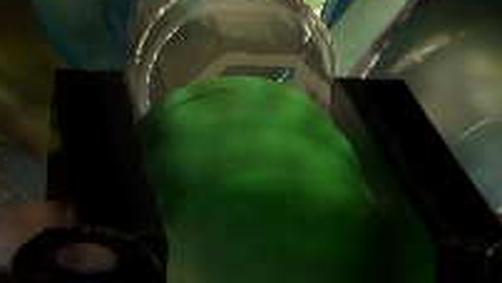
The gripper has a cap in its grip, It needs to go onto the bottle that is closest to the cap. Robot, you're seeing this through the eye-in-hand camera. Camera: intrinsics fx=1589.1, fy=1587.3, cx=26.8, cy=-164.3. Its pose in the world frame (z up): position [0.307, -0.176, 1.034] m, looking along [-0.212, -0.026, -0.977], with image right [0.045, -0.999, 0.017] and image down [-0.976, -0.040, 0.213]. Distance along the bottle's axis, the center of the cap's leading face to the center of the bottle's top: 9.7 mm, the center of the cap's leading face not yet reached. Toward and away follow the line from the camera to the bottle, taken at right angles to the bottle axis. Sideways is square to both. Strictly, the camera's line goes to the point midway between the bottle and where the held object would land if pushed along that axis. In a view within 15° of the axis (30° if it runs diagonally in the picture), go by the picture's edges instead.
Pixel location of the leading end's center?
(230, 183)

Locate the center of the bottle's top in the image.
(255, 136)

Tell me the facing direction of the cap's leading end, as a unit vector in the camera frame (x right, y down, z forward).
[-0.04, -0.29, 0.96]

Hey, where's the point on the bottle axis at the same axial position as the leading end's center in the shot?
(269, 173)

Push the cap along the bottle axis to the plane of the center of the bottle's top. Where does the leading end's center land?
(217, 146)

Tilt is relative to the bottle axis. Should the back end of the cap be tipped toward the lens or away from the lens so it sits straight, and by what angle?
Toward the lens, 5°

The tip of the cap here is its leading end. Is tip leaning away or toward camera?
toward

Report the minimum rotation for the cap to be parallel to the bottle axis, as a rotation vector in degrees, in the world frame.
[-2, 5, 0]

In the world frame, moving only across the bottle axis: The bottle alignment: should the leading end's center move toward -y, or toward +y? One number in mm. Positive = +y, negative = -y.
-4.1

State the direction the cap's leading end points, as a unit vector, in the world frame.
[0.08, 0.03, -1.00]

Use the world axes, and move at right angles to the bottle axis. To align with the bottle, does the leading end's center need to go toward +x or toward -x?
+x

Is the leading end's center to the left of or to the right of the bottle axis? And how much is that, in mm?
4.2 mm left

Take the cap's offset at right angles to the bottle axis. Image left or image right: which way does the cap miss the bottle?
Image left
